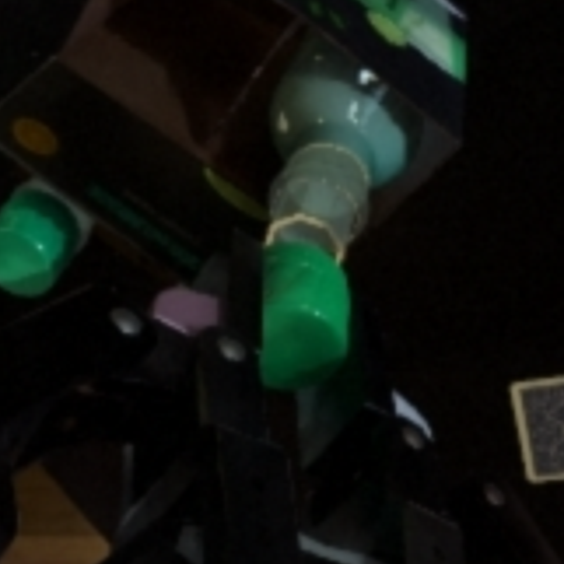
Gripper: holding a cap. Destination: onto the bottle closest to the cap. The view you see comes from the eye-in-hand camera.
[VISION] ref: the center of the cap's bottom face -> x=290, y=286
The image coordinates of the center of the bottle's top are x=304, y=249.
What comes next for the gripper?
Swing the cap's back end 9.0° to the left, pivoting on its leading end. Move the cap 5 mm further from the camera. Then guide it straight on.

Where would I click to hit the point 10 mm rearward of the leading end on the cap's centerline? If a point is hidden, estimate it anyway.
x=287, y=317

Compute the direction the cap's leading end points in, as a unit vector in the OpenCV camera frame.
[0.07, -0.57, 0.82]

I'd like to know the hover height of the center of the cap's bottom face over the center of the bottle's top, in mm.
21

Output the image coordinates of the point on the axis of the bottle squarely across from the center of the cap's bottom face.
x=285, y=304

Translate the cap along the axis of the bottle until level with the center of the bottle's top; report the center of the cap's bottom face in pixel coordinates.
x=308, y=231

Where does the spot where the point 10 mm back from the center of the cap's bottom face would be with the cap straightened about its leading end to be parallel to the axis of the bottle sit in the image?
x=280, y=315
